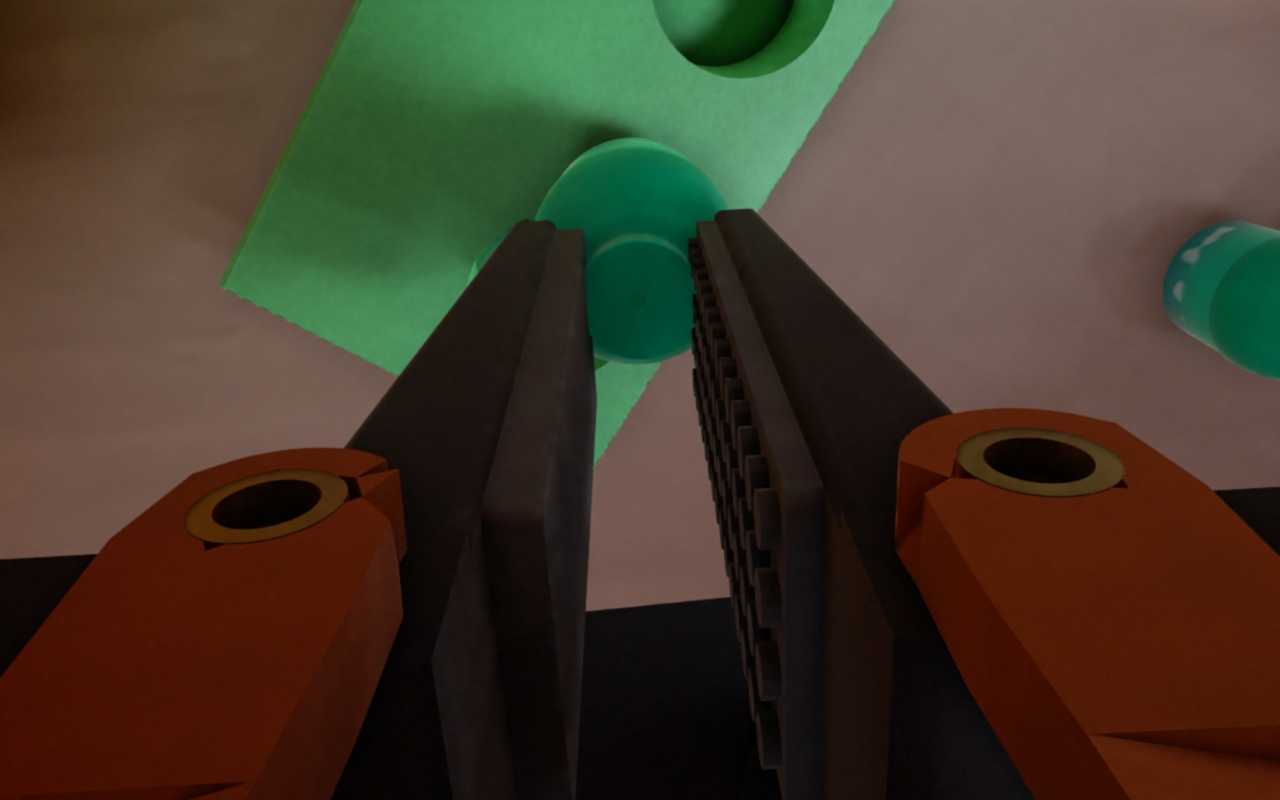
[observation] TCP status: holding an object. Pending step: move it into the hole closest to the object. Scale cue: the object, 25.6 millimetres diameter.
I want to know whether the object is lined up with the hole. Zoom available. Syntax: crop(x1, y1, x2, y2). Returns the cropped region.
crop(400, 0, 920, 520)
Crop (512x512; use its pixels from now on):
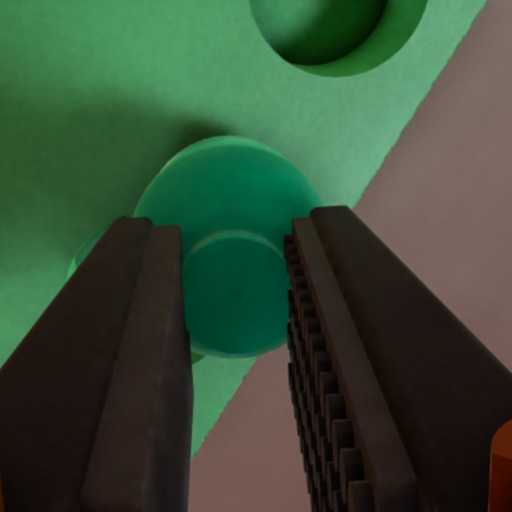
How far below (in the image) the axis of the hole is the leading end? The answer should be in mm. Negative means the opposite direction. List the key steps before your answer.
Leading end at (228, 219), hole at (151, 296)
Gap along the axis ≈ 10.4 mm
Pushed straight in, it lands at (223, 205)
Its miss has a component of 89.3 px up in the image
Scale that way ≈ 6.36 px/mm
Offset = 89.3 / 6.36 = 14.0 mm
=> -14.0
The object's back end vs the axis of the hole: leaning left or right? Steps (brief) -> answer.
Leading end at (228, 219)
30 mm back along its center line: (233, 271)
If it were straight, that would be at (250, 275)
The difference has a component of 17.0 px left
At about 8.71 px/mm, that's 17.0 / 8.71 = 2.0 mm
Its back end leans asin(2.0 / 30) = 4° that way, so its leading end points right
=> Left
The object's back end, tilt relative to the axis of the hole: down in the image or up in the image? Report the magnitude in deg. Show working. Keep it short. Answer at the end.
Leading end at (228, 219)
30 mm back along its center line: (233, 271)
If it were straight, that would be at (250, 275)
The difference has a component of 4.4 px up in the image
At about 8.5 px/mm, that's 4.4 / 8.5 = 0.5 mm
Its back end leans asin(0.5 / 30) = 1° that way, so its leading end points down in the image
=> Up, 1 degree
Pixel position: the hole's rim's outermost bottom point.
(153, 375)
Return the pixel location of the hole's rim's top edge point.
(148, 211)
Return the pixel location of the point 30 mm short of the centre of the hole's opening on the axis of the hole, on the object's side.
(153, 362)
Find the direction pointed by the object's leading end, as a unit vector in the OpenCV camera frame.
[-0.03, -0.36, 0.93]
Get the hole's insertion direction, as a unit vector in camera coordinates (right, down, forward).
[-0.09, -0.37, 0.92]
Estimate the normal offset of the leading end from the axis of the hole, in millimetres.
18.1 mm
